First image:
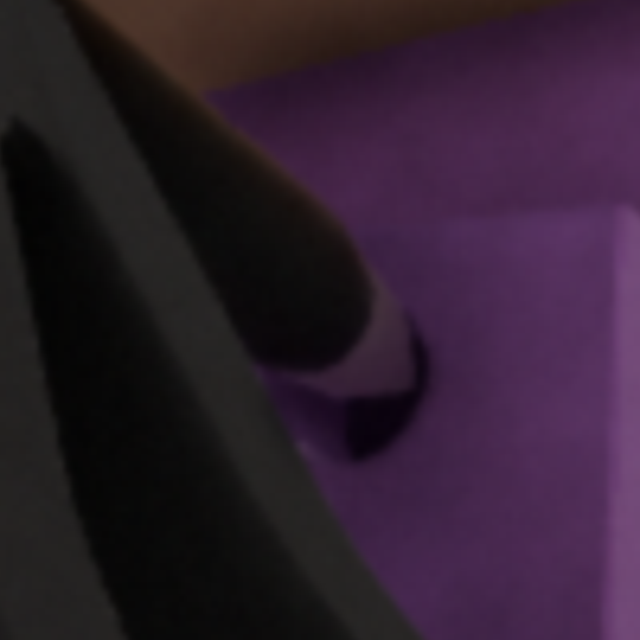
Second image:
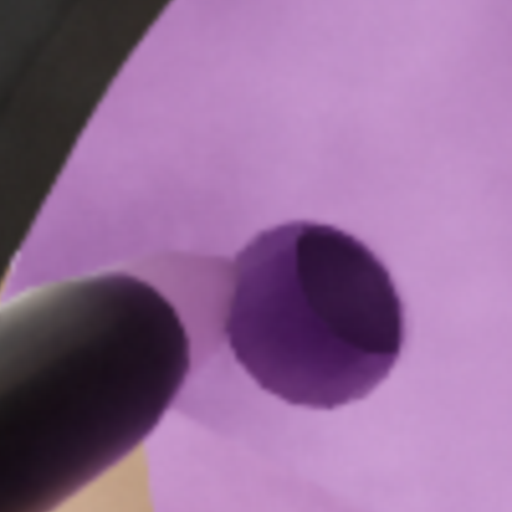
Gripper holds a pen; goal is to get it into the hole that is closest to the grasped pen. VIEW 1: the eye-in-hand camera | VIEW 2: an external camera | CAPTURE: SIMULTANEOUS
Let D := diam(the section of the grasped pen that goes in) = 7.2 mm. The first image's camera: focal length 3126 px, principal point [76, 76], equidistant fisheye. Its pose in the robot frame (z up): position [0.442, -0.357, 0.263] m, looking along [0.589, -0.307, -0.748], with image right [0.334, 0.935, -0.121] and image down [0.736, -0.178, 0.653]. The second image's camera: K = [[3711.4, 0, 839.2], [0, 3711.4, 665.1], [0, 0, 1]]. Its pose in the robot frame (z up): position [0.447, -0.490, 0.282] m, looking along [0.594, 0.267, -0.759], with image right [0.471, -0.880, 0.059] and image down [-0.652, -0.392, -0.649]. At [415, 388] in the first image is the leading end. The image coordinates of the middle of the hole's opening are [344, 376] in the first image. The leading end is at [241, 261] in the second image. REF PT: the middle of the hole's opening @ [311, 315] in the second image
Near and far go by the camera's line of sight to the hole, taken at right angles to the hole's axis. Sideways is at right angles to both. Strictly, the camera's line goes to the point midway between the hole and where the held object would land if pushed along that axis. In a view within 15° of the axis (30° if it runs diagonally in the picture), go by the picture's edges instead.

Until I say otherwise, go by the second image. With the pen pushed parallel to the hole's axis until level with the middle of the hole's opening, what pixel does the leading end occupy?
[243, 260]
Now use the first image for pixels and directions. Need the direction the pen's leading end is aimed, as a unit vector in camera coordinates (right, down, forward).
[0.48, 0.38, 0.79]
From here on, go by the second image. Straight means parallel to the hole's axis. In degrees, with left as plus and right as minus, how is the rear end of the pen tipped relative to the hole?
+3°
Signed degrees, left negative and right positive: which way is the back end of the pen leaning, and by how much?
-3°
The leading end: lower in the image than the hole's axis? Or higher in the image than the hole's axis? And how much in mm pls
3 mm higher
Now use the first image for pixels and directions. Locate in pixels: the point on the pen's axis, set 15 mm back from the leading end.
[307, 306]
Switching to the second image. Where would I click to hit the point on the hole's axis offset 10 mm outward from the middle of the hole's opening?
[243, 362]
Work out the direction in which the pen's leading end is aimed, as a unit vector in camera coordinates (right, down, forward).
[0.28, -0.39, 0.88]
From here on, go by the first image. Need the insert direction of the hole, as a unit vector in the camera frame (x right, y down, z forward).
[0.50, 0.31, 0.81]
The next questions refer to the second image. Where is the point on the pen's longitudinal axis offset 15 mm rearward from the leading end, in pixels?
[120, 344]
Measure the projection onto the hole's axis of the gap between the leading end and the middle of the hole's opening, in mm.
0
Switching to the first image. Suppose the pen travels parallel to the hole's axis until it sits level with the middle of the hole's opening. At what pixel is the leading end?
[416, 389]
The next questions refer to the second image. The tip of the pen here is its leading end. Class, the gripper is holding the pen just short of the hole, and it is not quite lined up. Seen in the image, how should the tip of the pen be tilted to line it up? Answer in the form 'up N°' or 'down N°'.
down 3°
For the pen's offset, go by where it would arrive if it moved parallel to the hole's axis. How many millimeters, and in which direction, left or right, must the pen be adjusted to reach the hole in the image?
4 mm, right
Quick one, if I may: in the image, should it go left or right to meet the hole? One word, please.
right
